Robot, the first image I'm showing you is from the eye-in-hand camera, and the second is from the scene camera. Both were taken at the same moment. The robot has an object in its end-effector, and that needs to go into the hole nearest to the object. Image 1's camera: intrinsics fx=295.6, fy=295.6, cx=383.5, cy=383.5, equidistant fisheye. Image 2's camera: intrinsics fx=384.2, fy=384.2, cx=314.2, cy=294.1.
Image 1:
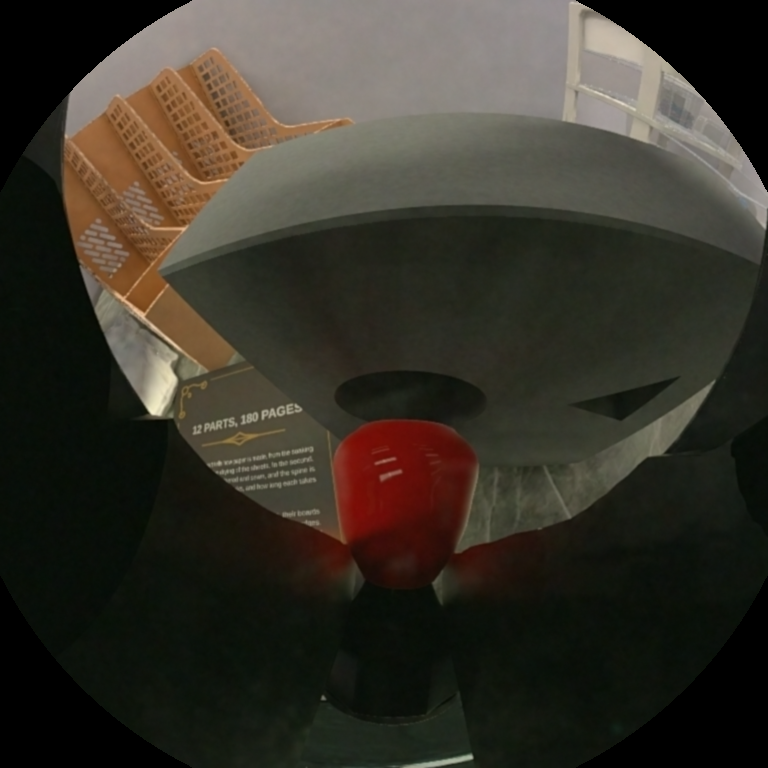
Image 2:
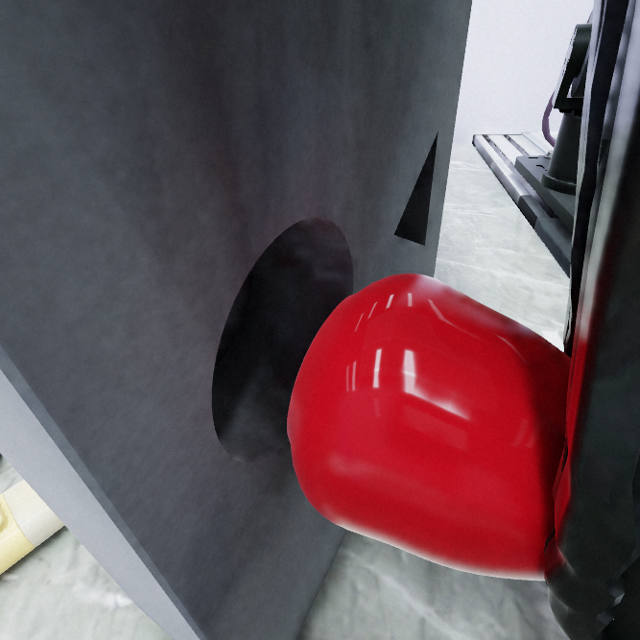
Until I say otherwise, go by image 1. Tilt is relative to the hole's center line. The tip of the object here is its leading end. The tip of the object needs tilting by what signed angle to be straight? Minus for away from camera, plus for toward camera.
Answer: -6°

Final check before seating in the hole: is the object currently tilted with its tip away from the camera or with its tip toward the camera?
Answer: It is tilted with its tip 6° toward the camera.
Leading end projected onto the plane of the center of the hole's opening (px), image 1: [408, 409]
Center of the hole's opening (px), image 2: [300, 340]
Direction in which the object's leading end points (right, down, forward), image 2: [-0.86, -0.33, 0.38]
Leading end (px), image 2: [321, 364]
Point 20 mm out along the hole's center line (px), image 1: [406, 482]
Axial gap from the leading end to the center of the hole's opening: 4.5 mm

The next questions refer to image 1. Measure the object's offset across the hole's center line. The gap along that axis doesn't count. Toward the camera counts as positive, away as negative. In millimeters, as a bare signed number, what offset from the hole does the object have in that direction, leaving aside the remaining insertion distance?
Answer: -2.9

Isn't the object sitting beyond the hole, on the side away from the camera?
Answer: Yes
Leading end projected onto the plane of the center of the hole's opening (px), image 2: [298, 355]
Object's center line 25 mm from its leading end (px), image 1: [403, 519]

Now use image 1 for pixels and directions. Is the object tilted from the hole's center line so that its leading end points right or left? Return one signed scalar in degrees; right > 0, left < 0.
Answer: -1

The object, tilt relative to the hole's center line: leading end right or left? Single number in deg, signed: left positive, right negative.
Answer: +1
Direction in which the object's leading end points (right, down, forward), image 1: [0.06, -0.94, 0.33]
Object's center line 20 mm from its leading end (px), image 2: [443, 420]
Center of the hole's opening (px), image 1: [410, 406]
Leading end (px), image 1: [407, 425]
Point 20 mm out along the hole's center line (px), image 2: [418, 382]

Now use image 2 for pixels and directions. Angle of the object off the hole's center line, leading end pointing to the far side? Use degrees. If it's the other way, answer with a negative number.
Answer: -4

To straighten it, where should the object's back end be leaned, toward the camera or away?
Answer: It should be leaned toward the camera.

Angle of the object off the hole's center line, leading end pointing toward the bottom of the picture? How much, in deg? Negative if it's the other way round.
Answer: -4

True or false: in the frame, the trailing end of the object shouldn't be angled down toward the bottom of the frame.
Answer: True
